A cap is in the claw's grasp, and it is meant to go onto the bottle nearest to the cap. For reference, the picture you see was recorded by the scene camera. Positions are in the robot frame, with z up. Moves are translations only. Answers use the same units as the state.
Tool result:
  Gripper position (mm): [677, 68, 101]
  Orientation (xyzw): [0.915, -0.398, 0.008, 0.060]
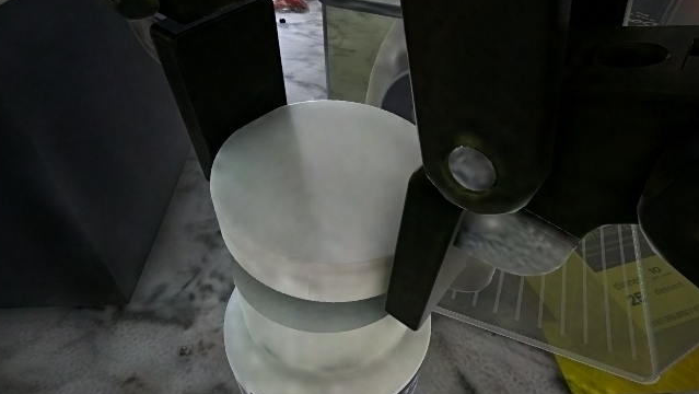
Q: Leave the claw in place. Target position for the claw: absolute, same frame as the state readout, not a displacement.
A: [677, 68, 101]
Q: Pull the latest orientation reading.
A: [0.915, -0.398, 0.008, 0.060]
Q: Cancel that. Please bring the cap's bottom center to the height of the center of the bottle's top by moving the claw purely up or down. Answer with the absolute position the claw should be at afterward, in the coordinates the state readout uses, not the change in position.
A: [677, 68, 94]
